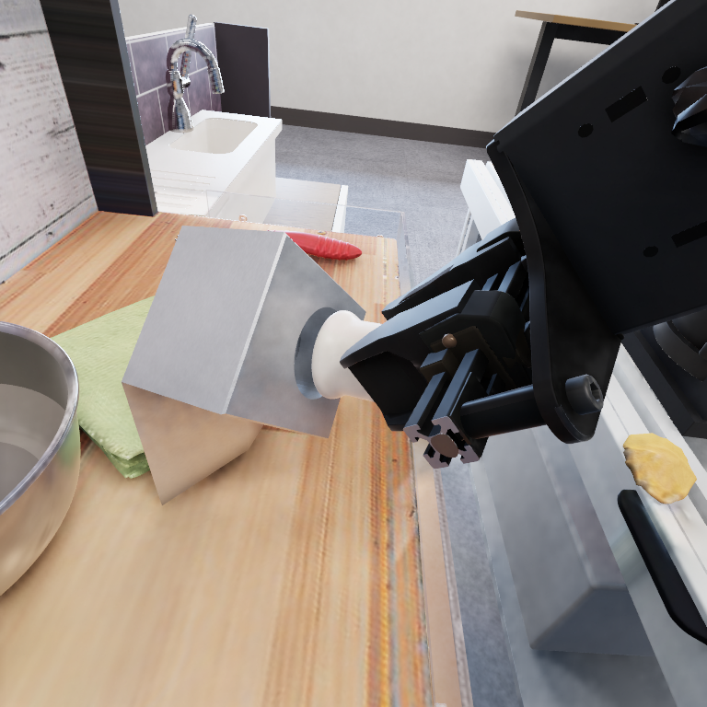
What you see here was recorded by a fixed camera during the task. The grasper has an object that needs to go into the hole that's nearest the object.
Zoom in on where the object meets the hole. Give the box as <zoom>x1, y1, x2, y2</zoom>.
<zoom>260, 260, 450, 450</zoom>
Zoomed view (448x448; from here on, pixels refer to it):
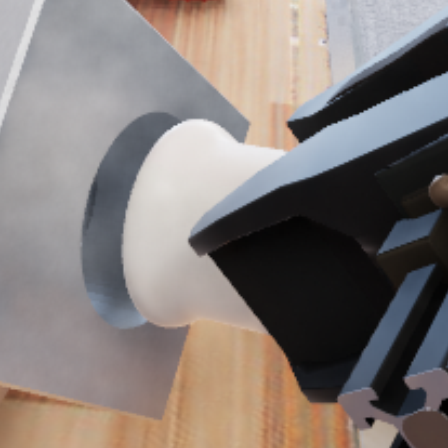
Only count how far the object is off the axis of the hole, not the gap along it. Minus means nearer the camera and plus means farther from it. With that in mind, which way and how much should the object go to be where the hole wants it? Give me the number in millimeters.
-5.1 mm
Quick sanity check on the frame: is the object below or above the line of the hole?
Above
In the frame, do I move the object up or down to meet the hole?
down
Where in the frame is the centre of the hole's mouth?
(146, 220)
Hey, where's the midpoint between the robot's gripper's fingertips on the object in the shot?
(300, 238)
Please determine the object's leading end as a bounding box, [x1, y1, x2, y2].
[117, 118, 227, 323]
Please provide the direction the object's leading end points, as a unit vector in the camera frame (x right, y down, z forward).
[-0.87, -0.18, 0.45]
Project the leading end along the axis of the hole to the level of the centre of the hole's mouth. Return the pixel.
(165, 219)
